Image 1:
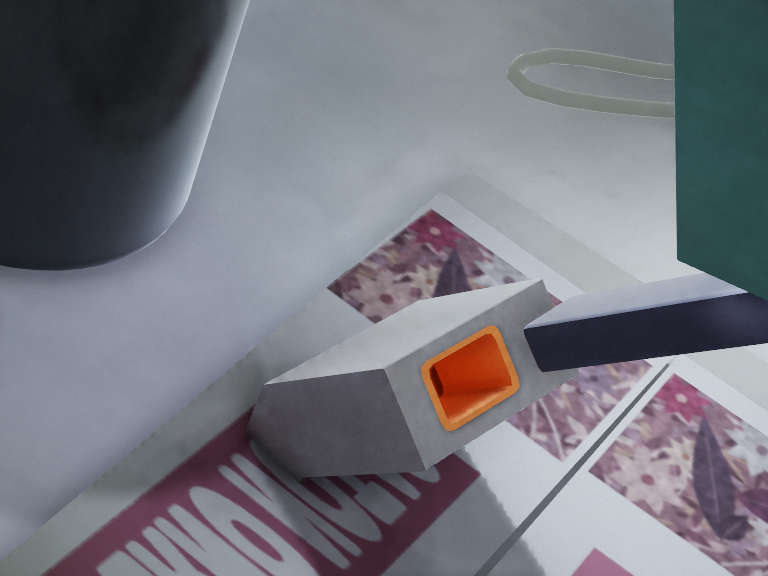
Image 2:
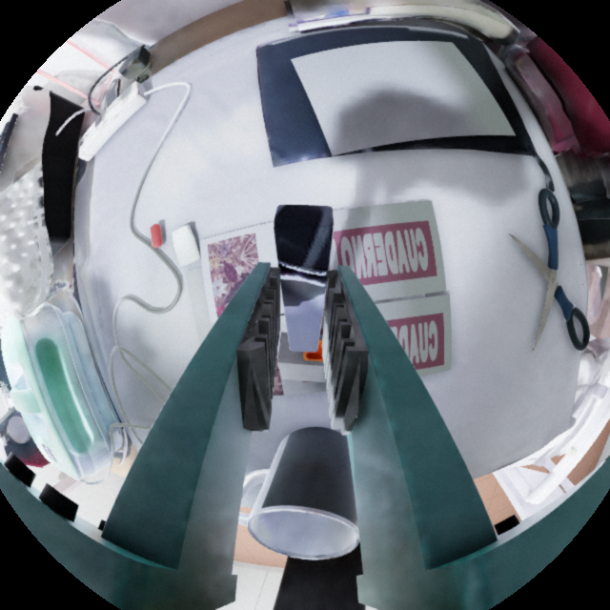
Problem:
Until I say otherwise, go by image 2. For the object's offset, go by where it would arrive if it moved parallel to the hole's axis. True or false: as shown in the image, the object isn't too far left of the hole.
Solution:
False

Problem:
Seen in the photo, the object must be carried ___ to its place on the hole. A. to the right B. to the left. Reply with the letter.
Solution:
A

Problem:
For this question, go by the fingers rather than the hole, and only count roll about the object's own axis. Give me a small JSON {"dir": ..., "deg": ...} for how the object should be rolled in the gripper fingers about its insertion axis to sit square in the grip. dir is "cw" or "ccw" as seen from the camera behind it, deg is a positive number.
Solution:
{"dir": "ccw", "deg": 2}

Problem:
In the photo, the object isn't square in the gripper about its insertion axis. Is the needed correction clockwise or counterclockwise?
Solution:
Counterclockwise

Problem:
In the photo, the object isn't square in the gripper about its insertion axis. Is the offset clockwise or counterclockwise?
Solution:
Clockwise

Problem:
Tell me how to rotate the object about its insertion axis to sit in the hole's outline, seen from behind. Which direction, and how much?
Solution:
Clockwise, 2 degrees

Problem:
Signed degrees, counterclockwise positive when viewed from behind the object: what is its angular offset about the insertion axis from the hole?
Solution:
+2

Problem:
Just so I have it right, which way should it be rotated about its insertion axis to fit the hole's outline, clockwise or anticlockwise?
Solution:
Clockwise

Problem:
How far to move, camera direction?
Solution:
3.5 mm away from the camera.
